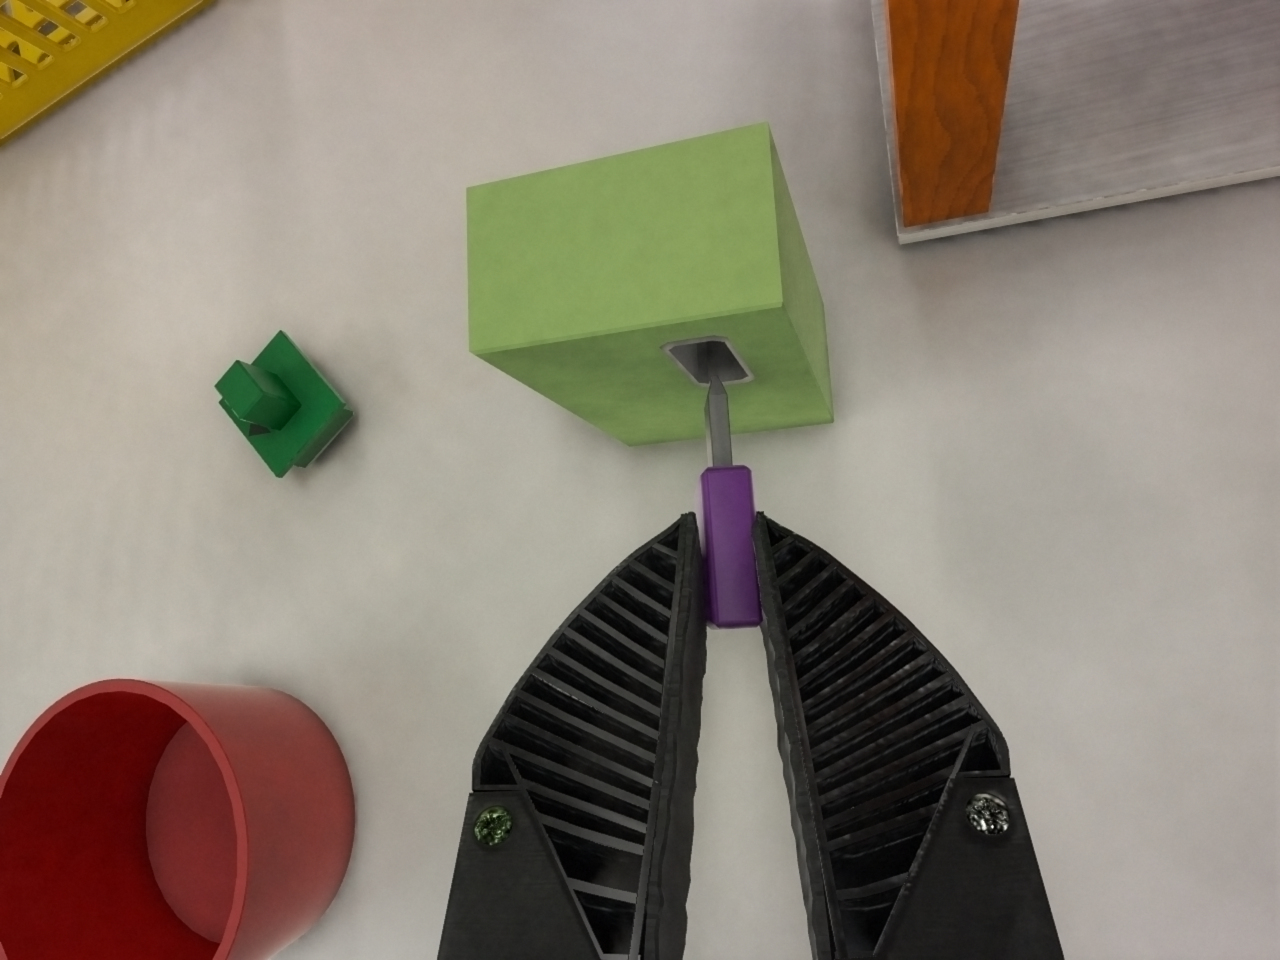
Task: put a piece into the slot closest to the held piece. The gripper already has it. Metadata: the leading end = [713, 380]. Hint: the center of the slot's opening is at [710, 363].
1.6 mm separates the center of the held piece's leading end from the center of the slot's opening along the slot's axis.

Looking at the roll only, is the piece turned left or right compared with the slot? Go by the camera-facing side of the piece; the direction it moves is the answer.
Right
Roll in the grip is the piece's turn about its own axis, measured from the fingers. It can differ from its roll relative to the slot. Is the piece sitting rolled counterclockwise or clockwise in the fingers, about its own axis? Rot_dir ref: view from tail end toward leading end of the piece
Clockwise
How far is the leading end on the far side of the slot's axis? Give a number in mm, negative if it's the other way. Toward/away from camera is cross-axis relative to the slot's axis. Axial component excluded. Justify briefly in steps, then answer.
Leading end at [713, 380], slot at [710, 363]
Gap along the axis ≈ 1.6 mm
Pushed straight in, it lands at [713, 372]
Its miss has a component of 9.0 px to the far side
Scale that way ≈ 1.62 px/mm
Offset = 9.0 / 1.62 = 5.6 mm
So: 5.6
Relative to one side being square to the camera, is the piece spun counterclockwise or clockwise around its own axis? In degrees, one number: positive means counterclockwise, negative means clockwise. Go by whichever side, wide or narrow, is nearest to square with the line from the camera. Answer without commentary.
-5
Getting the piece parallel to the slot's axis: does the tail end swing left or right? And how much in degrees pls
0°
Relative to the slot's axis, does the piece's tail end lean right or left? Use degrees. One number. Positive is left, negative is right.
0
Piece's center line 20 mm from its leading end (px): [721, 488]
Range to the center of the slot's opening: 15.6 cm
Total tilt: 0°
